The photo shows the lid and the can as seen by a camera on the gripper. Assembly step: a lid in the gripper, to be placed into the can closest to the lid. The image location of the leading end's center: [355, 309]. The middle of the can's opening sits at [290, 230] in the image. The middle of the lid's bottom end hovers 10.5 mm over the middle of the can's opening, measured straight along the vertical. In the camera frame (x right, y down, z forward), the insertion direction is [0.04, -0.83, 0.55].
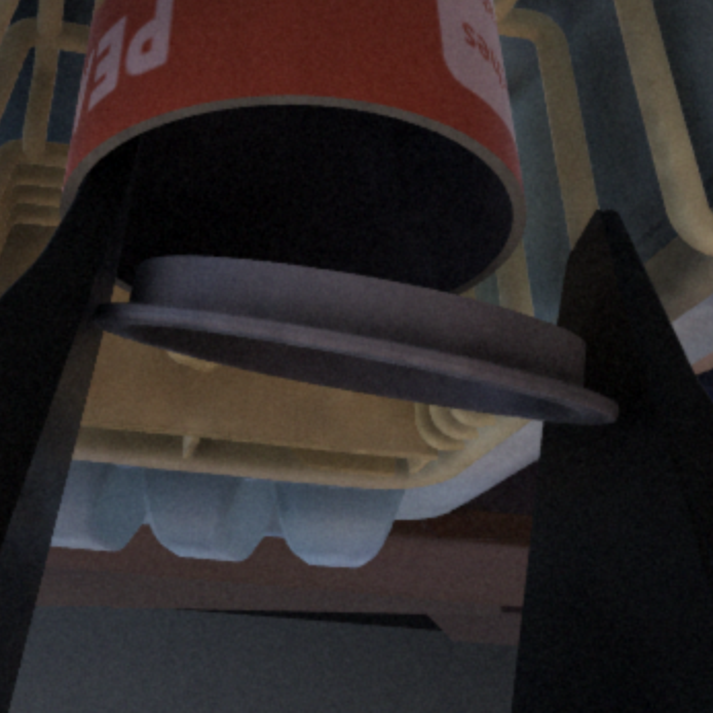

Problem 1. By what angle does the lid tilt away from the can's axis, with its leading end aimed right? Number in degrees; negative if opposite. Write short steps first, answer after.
Leading end at [355, 309]
10 mm back along its center line: [342, 386]
If it were straight, that would be at [356, 383]
The difference has a component of 13.6 px left
At about 7.92 px/mm, that's 13.6 / 7.92 = 1.7 mm
Its tail end leans asin(1.7 / 10) = 10° that way, so its leading end points right
Answer: 10

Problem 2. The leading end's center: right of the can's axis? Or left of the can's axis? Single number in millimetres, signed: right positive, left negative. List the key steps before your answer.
Leading end at [355, 309], can at [290, 230]
Gap along the axis ≈ 10.5 mm
Pushed straight in, it lands at [353, 238]
Its miss has a component of 62.9 px right
Scale that way ≈ 7.38 px/mm
Offset = 62.9 / 7.38 = 8.5 mm
Answer: 8.5

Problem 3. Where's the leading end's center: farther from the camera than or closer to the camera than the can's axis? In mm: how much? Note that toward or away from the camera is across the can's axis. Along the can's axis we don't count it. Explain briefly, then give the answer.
Leading end at [355, 309], can at [290, 230]
Gap along the axis ≈ 10.5 mm
Pushed straight in, it lands at [353, 238]
Its miss has a component of 7.9 px farther from the camera
Scale that way ≈ 3.53 px/mm
Offset = 7.9 / 3.53 = 2.2 mm
Answer: 2.2 mm farther

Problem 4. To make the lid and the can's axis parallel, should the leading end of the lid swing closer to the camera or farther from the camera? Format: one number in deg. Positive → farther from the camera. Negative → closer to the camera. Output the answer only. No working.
17

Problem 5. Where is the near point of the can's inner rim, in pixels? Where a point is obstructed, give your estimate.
[283, 102]

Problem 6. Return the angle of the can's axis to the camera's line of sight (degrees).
61

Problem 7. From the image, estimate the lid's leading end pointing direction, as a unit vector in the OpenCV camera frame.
[0.19, -0.95, 0.26]

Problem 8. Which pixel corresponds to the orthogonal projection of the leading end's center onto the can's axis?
[289, 301]
